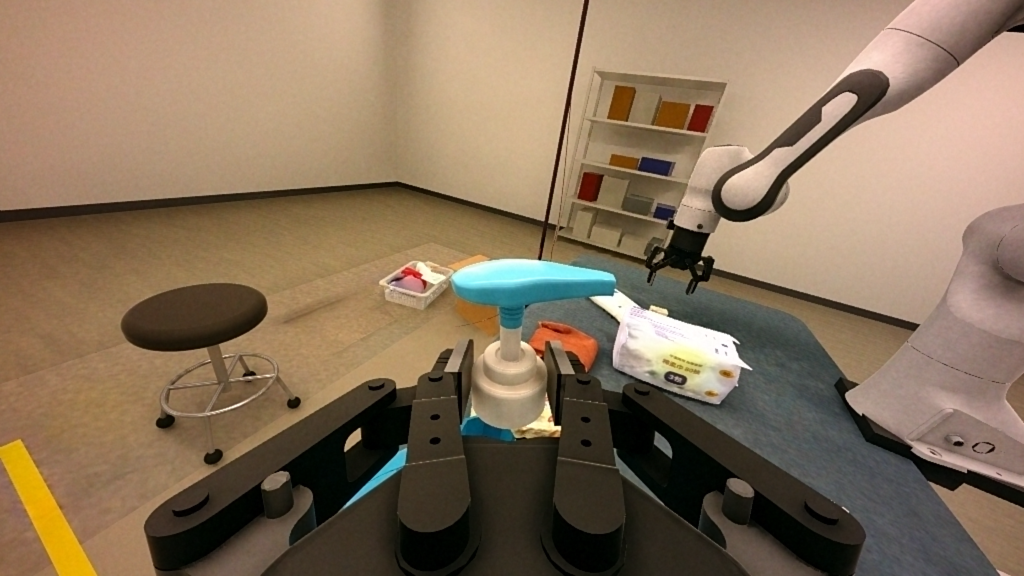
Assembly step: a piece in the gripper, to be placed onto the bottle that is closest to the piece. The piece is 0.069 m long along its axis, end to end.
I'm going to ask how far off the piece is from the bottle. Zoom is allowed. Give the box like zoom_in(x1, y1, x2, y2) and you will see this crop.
zoom_in(330, 190, 640, 500)
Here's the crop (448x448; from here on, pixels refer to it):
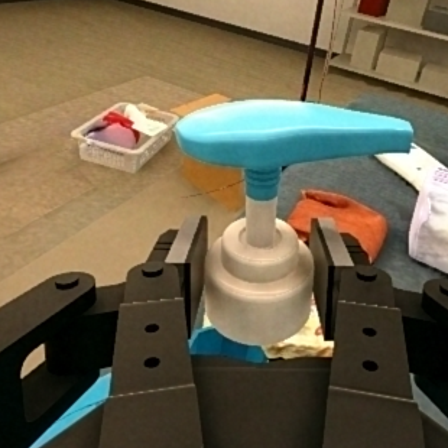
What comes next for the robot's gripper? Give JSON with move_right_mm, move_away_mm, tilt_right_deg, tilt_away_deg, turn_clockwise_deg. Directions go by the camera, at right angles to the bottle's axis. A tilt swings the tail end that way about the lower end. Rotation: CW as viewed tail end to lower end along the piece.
{"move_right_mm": -7.6, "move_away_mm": -5.1, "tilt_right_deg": 7, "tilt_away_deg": 0, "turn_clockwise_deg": 0}
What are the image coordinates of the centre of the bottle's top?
(225, 356)
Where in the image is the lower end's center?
(258, 301)
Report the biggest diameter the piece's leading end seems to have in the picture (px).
106 px
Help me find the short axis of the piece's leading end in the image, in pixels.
79 px
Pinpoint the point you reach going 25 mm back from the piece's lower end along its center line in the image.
(260, 241)
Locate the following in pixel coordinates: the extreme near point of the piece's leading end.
(251, 345)
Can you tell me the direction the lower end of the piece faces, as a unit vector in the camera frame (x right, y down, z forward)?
[-0.03, 0.90, 0.43]
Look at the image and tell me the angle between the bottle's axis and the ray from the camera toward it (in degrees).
39°
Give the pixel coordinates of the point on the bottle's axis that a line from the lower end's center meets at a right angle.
(233, 308)
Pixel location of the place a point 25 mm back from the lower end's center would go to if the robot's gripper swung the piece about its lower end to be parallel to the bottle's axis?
(270, 242)
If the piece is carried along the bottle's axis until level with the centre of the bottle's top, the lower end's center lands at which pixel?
(248, 348)
